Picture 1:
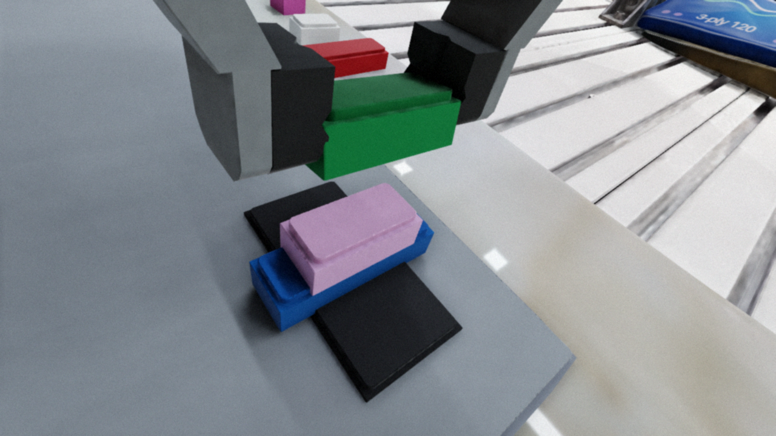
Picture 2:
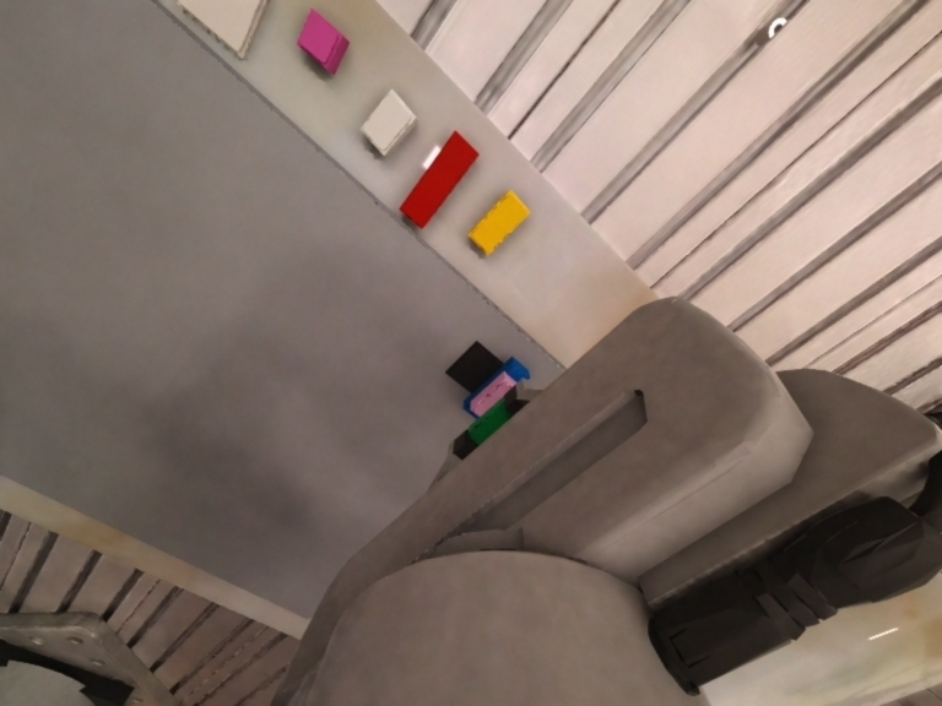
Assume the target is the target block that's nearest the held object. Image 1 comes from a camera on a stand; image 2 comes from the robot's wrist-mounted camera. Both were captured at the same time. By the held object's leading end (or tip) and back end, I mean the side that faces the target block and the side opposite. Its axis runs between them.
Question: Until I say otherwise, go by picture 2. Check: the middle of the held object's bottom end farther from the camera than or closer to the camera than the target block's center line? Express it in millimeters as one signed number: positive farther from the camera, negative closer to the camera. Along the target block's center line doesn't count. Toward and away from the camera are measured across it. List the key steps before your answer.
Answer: Picture 2: leading end at [497, 419], target block at [496, 403]
Picture 1: leading end at [371, 144], target block at [356, 216]
Let g be the gap along the axis, d the offset away from picture 2's camera, and s the offset to the right in picture 2
s ≈ 0.2 mm
In picture 2 it looks 8.9 mm out along the axis: 0.56 g + 0.83 d = 8.9
In picture 1 it looks 15.1 mm out along the axis: 0.69 g - 0.73 d = 15.1
Solving: g = 19.4 mm, d = -2.4 mm
=> -2.4

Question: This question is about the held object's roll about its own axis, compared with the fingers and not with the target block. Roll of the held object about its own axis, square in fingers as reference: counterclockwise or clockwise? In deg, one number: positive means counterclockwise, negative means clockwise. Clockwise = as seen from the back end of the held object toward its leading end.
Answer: -1

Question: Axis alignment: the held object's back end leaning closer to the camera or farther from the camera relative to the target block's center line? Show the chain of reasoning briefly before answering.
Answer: Leading end at [497, 419]
10 mm back along its center line: [496, 427]
If it were straight, that would be at [498, 429]
The difference has a component of 2.7 px closer to the camera
At about 1.46 px/mm, that's 2.7 / 1.46 = 1.8 mm
Its back end leans asin(1.8 / 10) = 10° that way, so its leading end points farther from the camera
=> closer

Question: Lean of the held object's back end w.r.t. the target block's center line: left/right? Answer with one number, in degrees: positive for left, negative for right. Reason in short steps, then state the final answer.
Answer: Leading end at [497, 419]
10 mm back along its center line: [496, 427]
If it were straight, that would be at [498, 429]
The difference has a component of 2.0 px left
At about 1.81 px/mm, that's 2.0 / 1.81 = 1.1 mm
Its back end leans asin(1.1 / 10) = 6° that way, so its leading end points right
=> +6
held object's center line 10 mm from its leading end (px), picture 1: [375, 96]
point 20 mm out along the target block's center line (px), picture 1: [369, 149]
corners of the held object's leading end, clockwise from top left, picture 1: [282, 144], [405, 119], [452, 144], [323, 181]
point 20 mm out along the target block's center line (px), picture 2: [497, 422]
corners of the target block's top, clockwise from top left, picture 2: [472, 411], [505, 381], [521, 395], [488, 423]
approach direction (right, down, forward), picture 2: [0.03, -0.43, 0.90]
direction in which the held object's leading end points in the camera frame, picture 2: [0.15, -0.27, 0.95]
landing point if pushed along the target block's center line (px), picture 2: [496, 400]
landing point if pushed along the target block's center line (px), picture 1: [358, 209]

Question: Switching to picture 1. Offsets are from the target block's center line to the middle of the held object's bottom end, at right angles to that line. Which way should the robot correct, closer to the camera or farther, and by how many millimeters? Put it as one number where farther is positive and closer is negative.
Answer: -2.4 mm

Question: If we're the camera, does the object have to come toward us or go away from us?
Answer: toward us
